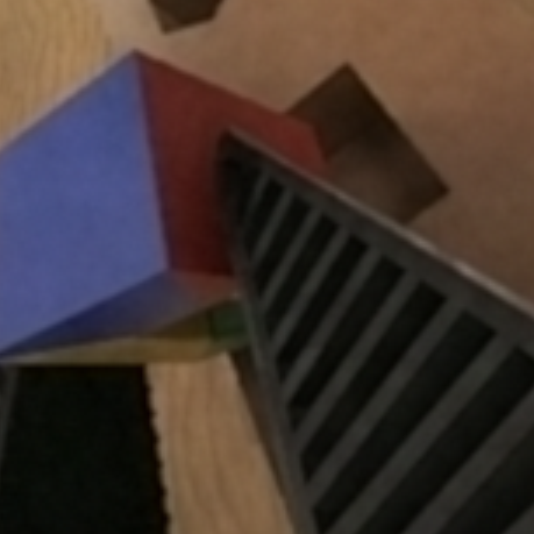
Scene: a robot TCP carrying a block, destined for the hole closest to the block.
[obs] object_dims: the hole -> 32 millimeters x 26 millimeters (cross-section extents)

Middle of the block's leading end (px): [254, 243]
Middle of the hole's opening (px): [310, 183]
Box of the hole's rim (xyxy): [204, 60, 452, 323]
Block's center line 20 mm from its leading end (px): [158, 223]
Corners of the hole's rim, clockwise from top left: [204, 176], [347, 60], [452, 191], [268, 323]
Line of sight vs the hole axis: 31°
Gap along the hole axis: 4.7 mm
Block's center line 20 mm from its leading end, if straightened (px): [170, 209]
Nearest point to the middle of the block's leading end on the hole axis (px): [295, 174]
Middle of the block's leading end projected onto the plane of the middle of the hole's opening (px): [271, 250]
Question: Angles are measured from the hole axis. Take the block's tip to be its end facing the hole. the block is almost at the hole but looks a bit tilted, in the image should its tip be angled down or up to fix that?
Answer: its tip should be angled down.
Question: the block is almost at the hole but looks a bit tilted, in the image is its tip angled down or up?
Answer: its tip is angled up.
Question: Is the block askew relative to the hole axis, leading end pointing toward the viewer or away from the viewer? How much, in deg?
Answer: 3° toward
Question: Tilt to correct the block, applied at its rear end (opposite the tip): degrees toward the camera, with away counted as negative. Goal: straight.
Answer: 3°
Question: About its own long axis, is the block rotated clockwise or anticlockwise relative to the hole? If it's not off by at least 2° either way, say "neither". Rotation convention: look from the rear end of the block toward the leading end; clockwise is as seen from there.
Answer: Clockwise
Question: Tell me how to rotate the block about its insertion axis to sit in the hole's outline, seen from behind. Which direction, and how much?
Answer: Counterclockwise, 14 degrees
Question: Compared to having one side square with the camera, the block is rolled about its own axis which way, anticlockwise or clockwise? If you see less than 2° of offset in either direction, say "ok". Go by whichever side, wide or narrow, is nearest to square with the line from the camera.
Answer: Anticlockwise
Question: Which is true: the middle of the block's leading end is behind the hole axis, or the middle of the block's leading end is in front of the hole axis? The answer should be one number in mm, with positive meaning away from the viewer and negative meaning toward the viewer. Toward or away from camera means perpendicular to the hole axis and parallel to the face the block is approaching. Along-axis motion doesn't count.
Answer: 2.0
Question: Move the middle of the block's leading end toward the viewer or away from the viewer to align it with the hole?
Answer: Toward
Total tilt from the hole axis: 7°
